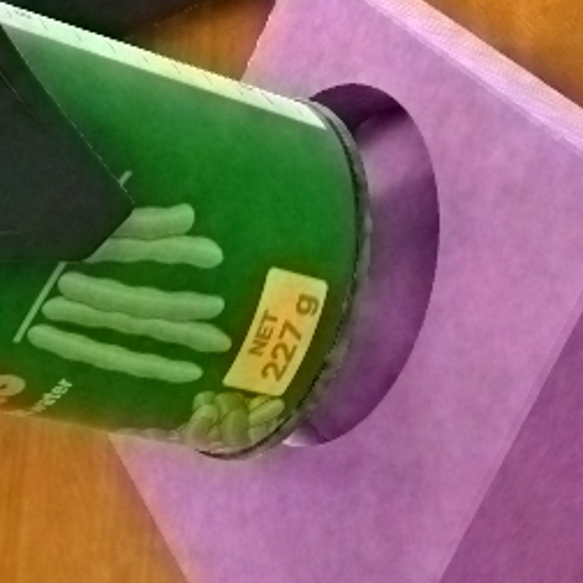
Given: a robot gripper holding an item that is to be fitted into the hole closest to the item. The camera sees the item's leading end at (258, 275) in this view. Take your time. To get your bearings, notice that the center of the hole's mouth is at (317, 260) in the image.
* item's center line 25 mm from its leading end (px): (144, 245)
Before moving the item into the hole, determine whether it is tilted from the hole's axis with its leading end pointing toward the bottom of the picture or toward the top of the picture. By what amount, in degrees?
down, 2°
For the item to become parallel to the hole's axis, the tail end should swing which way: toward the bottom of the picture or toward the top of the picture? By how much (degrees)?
down, 2°
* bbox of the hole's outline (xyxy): [217, 84, 438, 446]
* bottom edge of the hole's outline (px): (279, 441)
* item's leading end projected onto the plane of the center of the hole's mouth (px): (317, 288)
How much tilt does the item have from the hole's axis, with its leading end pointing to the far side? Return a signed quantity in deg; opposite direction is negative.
-1
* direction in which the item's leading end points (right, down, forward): [0.84, 0.28, 0.46]
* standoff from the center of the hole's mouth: 13.9 mm
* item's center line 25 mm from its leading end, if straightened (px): (144, 250)
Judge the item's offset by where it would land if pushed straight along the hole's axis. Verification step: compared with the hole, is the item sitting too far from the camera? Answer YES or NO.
NO
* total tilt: 2°
